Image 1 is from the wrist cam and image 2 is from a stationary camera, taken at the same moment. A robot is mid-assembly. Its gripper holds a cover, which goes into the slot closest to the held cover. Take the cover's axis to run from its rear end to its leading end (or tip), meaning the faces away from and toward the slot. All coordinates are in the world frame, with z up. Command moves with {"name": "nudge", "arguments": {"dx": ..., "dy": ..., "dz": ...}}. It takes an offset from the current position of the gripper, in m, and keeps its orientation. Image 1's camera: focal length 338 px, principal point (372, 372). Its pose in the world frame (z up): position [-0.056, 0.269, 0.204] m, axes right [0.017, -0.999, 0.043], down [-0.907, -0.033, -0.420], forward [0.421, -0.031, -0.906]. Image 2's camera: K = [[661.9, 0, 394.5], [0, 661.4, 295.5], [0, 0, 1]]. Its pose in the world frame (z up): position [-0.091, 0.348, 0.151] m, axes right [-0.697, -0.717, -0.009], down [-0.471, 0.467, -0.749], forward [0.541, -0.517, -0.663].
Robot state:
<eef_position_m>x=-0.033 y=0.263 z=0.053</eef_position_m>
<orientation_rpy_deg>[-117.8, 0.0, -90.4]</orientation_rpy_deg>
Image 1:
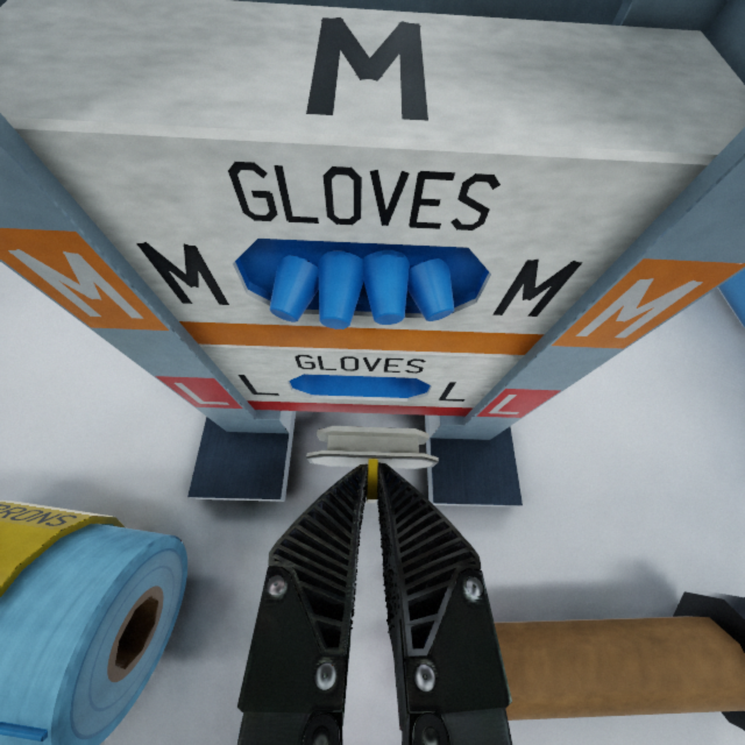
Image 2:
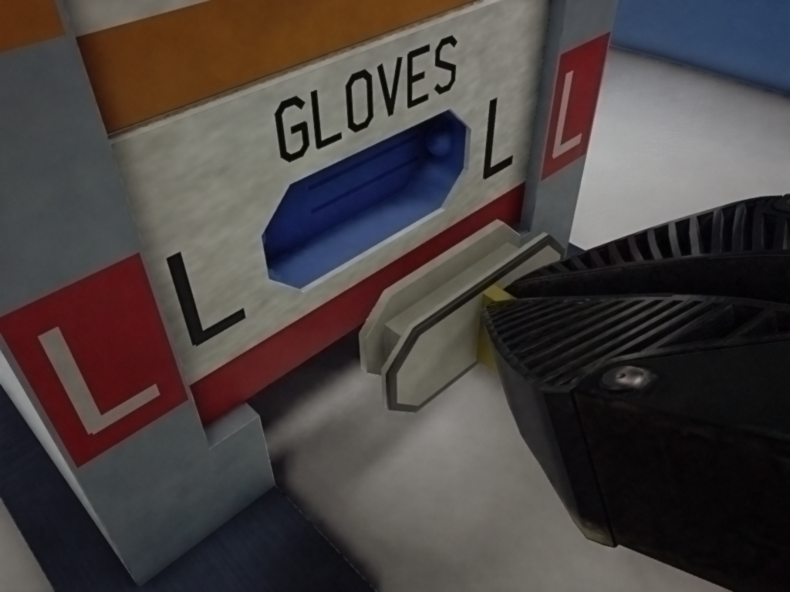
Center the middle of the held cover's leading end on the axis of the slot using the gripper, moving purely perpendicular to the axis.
{"name": "nudge", "arguments": {"dx": 0.000, "dy": 0.007, "dz": 0.023}}

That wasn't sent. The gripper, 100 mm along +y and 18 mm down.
{"name": "nudge", "arguments": {"dx": 0.000, "dy": 0.100, "dz": -0.018}}
